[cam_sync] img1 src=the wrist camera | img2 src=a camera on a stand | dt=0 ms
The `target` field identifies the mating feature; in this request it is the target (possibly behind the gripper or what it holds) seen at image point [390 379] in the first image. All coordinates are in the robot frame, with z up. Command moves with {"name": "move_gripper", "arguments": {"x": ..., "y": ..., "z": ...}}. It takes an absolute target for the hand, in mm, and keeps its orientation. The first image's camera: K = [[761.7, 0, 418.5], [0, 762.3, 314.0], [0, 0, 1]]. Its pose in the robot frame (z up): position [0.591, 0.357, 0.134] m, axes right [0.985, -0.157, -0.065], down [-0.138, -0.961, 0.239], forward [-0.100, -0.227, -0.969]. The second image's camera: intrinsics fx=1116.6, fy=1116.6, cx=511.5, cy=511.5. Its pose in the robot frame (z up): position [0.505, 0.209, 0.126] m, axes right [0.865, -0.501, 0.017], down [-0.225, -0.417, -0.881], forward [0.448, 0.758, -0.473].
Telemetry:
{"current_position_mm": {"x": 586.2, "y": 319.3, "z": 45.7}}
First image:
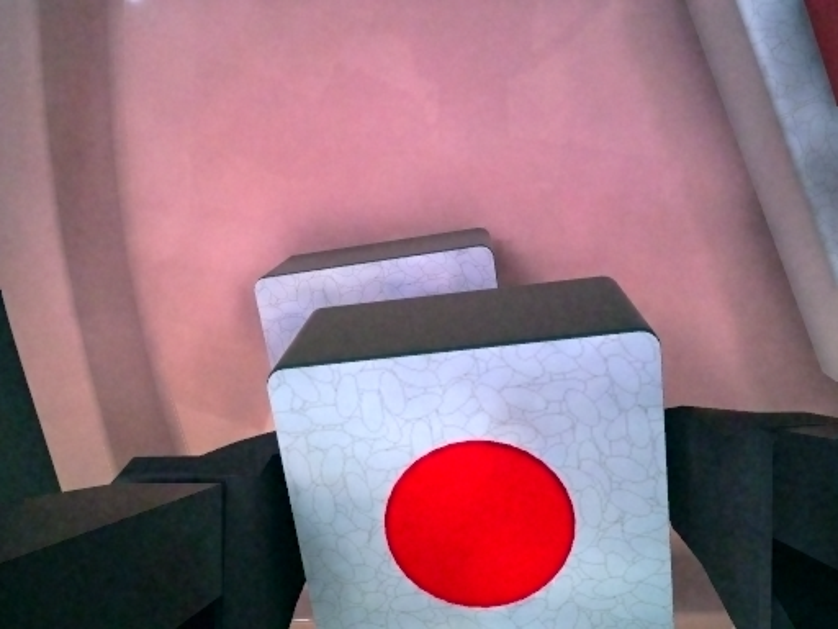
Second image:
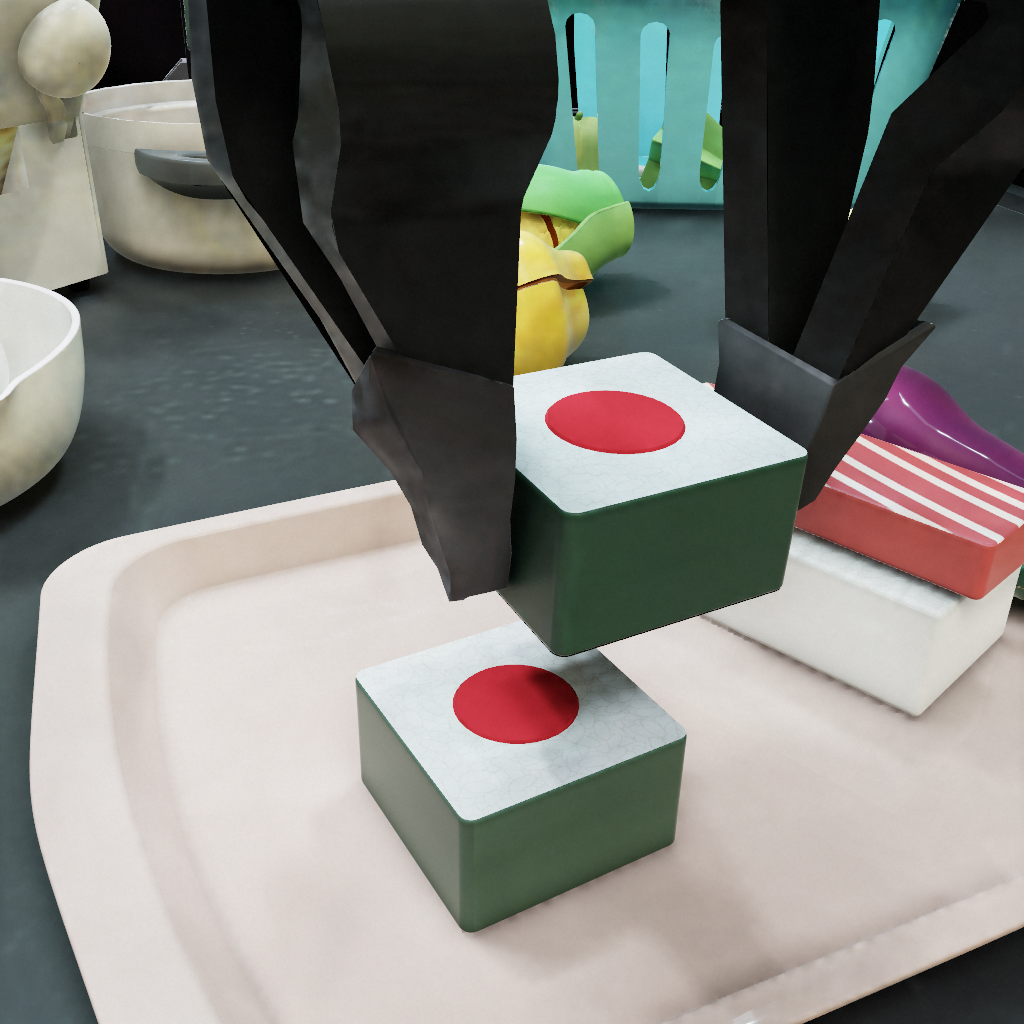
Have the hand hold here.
{"name": "move_gripper", "arguments": {"x": 586.2, "y": 319.3, "z": 45.7}}

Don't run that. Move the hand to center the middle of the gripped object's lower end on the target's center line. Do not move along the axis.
{"name": "move_gripper", "arguments": {"x": 573.2, "y": 320.6, "z": 45.7}}
